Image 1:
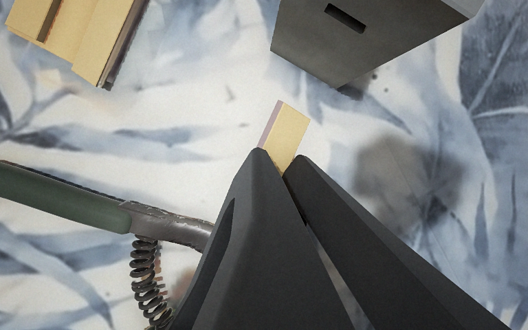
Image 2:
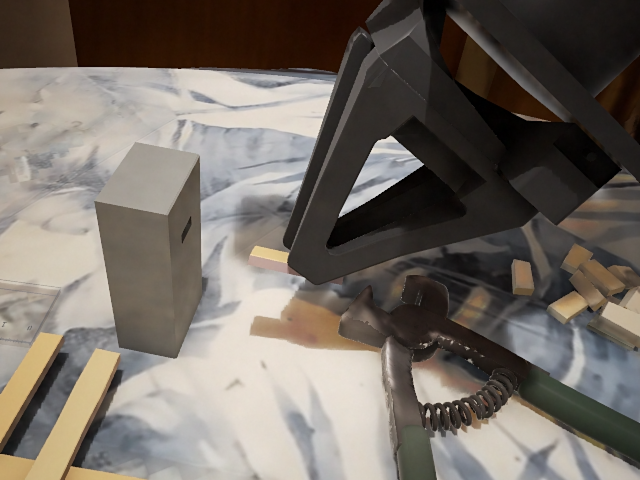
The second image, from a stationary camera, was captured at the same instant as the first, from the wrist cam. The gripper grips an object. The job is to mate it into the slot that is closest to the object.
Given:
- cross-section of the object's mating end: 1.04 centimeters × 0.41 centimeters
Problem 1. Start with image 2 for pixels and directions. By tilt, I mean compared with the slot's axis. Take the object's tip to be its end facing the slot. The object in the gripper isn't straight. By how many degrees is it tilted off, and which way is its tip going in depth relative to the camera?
7.7°, tip toward the camera

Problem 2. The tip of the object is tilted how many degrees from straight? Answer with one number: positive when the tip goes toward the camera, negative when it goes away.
+7.7°

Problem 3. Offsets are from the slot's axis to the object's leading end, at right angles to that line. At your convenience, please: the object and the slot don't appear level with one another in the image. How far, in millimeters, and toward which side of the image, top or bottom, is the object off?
Toward the bottom, 4 mm

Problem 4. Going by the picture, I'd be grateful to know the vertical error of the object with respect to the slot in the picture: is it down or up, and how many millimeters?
Down, 4 mm

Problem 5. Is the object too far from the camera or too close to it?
Too far from the camera, by 5 mm.

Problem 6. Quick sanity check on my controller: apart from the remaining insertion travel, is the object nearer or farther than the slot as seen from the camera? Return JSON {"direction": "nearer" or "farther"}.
{"direction": "farther"}

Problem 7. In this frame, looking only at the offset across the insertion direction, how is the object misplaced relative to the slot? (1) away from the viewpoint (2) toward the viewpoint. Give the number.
1
